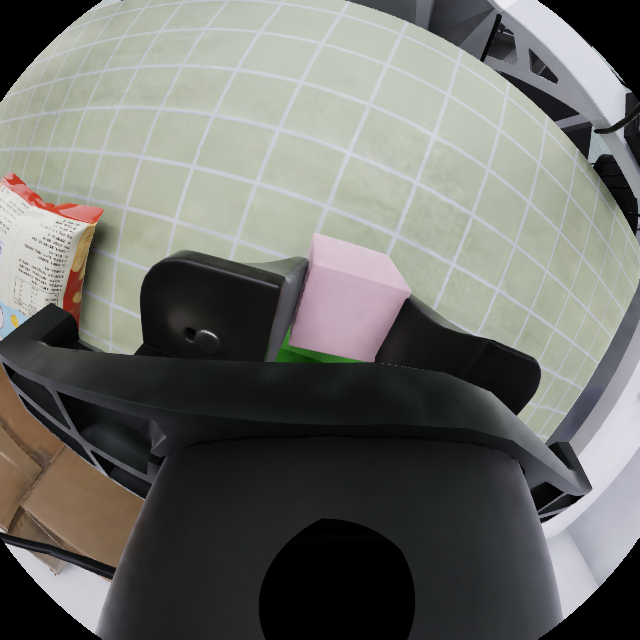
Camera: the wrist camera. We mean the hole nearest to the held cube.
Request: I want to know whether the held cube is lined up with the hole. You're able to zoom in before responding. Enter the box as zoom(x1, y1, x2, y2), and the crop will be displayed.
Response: zoom(240, 220, 450, 430)
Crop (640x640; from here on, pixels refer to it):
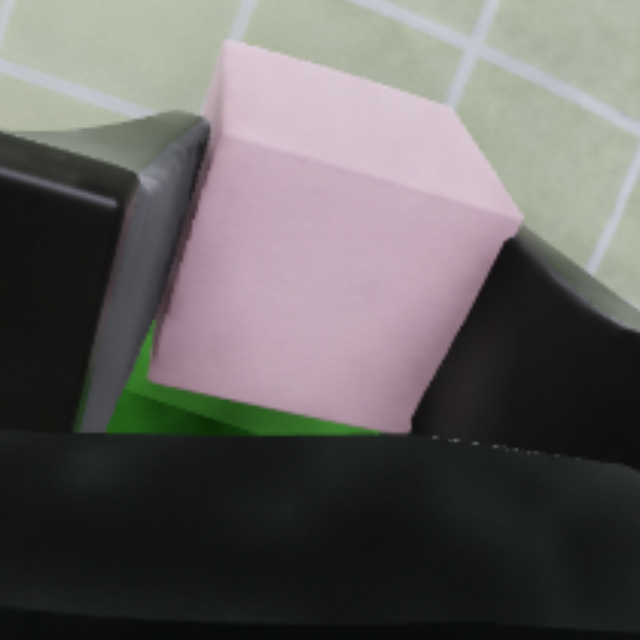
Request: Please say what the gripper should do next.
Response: Tilt the held cube's rear end 15.0° away from the camera, pivoting on its leading end. Turn it 5.0° clockwise, as seen from its rear end. Shift the held cube 3.5 mm left and 2.7 mm towards the camera. Then push it straight in.
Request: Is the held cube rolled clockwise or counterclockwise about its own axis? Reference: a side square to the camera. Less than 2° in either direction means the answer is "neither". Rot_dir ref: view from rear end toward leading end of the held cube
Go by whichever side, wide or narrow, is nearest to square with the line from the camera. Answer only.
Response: counterclockwise
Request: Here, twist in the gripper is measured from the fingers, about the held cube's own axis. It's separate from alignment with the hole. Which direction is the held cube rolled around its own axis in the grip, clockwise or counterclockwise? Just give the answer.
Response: counterclockwise
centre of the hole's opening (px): (193, 467)
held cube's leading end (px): (275, 332)
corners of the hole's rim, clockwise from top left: (97, 379), (295, 445), (313, 572), (56, 493)
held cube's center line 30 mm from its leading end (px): (347, 146)
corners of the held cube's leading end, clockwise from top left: (164, 242), (370, 293), (407, 439), (145, 385)
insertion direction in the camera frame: [-0.36, 0.88, 0.30]
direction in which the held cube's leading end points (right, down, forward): [-0.28, 0.79, 0.54]
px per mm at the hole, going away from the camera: 3.2
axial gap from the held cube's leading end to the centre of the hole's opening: 23.9 mm
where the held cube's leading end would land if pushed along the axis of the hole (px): (217, 468)
